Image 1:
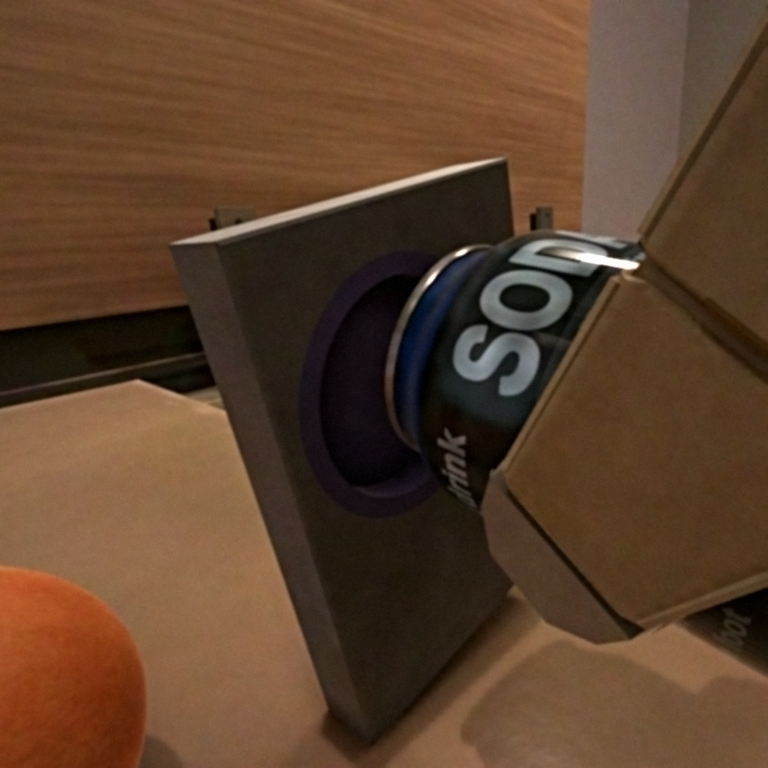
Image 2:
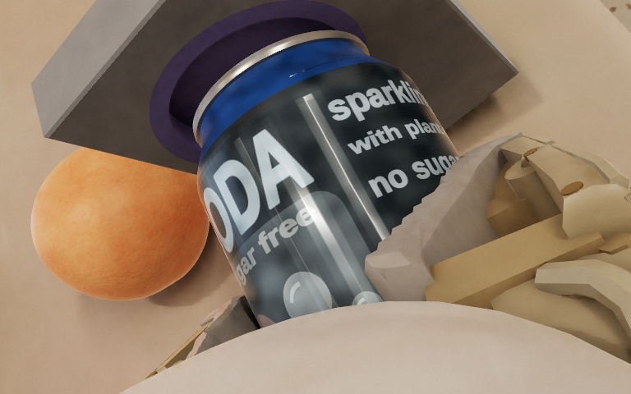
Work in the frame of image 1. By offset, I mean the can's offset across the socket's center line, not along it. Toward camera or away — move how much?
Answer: 4 mm toward the camera.

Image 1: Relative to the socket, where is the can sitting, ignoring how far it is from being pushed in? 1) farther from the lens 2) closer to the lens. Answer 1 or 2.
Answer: 1

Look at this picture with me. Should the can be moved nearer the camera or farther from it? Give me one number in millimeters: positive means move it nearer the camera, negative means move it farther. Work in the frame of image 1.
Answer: +4 mm

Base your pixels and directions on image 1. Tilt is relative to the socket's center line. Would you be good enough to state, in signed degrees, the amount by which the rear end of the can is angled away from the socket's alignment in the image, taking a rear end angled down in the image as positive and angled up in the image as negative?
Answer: +9°

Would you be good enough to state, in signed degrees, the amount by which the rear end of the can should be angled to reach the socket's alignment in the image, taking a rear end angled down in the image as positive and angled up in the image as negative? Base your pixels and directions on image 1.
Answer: -9°

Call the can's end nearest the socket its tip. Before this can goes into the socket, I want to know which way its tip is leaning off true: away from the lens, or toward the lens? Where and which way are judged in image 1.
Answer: Toward the lens

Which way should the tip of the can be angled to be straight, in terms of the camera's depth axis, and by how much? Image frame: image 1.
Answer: Away from the camera, 2°

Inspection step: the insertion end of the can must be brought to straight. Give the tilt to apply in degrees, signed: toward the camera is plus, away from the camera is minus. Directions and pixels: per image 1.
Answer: -2°

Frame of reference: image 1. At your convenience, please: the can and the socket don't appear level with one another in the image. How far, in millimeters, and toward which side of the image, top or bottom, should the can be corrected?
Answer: Toward the bottom, 11 mm
